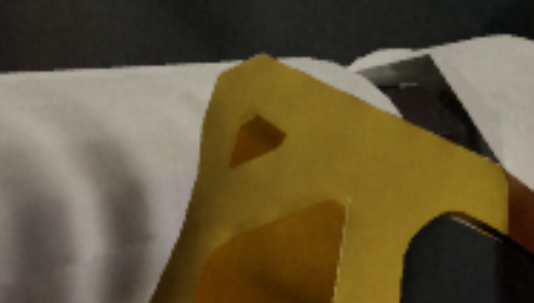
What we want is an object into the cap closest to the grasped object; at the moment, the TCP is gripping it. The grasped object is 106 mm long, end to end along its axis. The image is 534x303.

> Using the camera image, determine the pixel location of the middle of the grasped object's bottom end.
[396, 160]
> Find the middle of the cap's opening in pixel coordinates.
[405, 157]
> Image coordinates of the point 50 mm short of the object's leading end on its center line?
[157, 233]
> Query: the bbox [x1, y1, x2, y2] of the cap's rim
[331, 70, 484, 244]
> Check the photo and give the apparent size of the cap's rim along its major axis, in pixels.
175 px
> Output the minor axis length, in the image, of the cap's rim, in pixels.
150 px
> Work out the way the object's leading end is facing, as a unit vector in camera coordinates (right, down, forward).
[0.50, -0.03, 0.86]
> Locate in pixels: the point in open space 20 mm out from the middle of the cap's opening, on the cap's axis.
[301, 187]
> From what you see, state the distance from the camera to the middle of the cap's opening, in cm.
16.9 cm
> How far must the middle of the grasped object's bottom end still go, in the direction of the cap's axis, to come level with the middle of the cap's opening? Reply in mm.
1.9 mm
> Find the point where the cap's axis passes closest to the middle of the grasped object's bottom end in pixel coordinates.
[396, 160]
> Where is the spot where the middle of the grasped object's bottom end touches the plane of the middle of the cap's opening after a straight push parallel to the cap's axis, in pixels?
[405, 158]
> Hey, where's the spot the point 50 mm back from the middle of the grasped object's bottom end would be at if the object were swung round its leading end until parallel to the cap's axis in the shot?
[83, 250]
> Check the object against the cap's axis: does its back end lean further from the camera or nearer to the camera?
nearer
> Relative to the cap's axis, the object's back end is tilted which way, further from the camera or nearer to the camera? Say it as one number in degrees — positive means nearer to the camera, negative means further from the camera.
9
